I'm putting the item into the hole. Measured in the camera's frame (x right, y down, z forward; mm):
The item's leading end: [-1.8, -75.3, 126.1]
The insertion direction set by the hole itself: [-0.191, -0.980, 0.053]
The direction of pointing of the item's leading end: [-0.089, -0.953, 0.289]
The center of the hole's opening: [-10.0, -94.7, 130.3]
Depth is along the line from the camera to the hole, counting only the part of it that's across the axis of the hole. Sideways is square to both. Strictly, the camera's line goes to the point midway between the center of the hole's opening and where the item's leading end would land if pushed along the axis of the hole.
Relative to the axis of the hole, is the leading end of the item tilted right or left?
right
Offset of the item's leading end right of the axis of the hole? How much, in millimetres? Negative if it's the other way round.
4.6
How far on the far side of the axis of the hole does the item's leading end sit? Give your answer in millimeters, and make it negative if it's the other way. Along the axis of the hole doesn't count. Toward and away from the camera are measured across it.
-2.6
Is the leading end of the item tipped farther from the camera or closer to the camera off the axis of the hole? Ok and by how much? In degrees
farther, 14°
